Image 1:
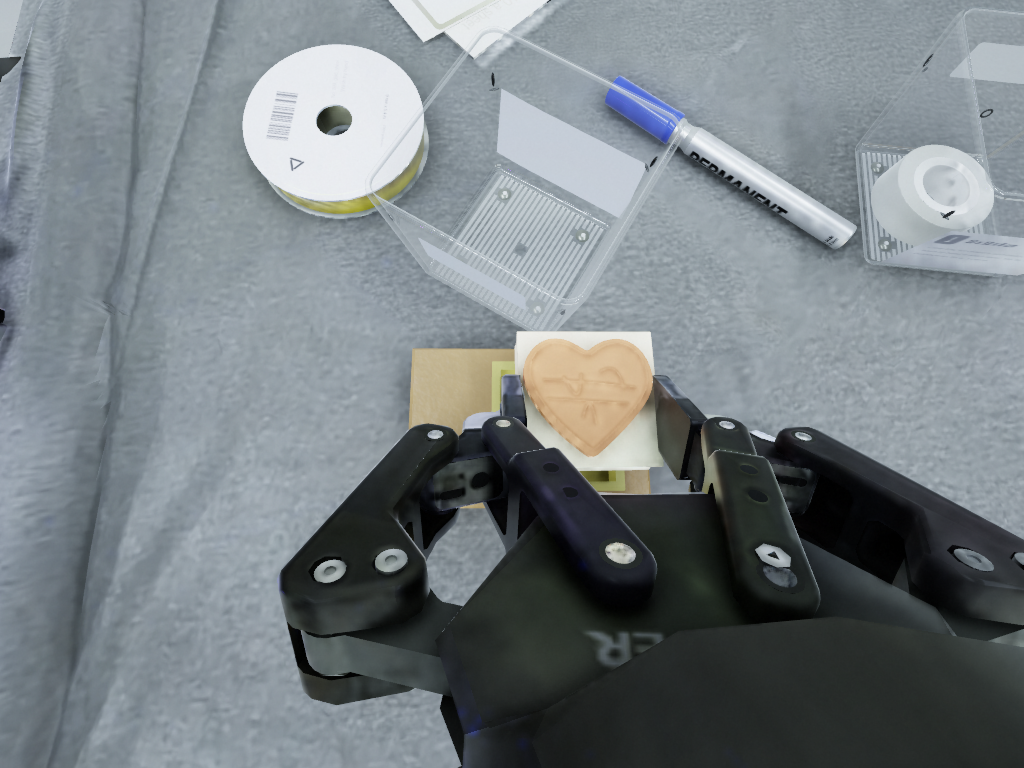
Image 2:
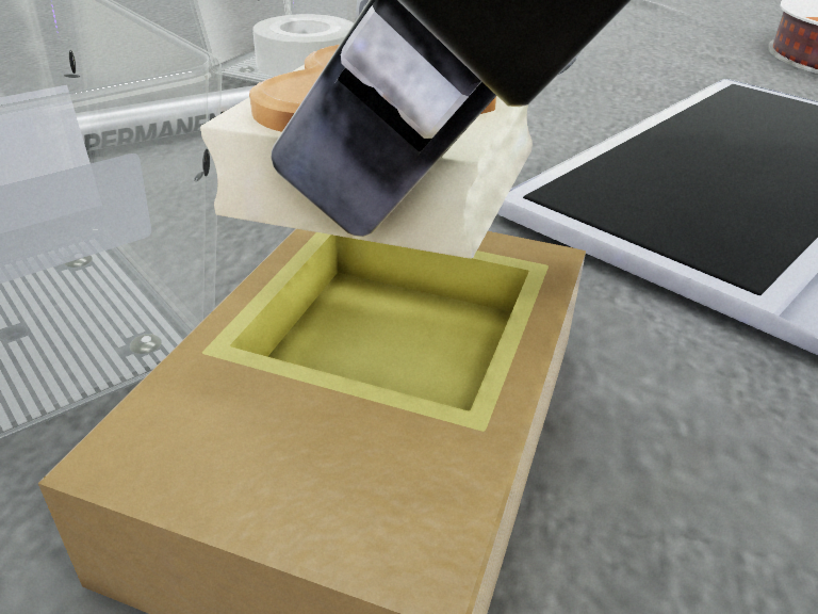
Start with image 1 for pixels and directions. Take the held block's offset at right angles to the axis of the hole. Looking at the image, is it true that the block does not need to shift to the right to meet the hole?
Yes

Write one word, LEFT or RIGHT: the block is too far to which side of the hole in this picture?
RIGHT

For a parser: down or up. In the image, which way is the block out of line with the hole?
up

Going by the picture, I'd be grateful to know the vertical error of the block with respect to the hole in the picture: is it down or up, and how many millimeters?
Up, 3.5 mm

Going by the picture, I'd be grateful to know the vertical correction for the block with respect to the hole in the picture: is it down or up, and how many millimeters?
Down, 3.5 mm

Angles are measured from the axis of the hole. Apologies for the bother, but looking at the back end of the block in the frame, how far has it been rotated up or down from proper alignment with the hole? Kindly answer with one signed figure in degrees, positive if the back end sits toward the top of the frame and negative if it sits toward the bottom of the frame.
+2°

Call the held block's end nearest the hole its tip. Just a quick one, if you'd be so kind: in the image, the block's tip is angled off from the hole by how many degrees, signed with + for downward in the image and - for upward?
+2°

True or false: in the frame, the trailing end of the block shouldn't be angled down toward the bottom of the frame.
False
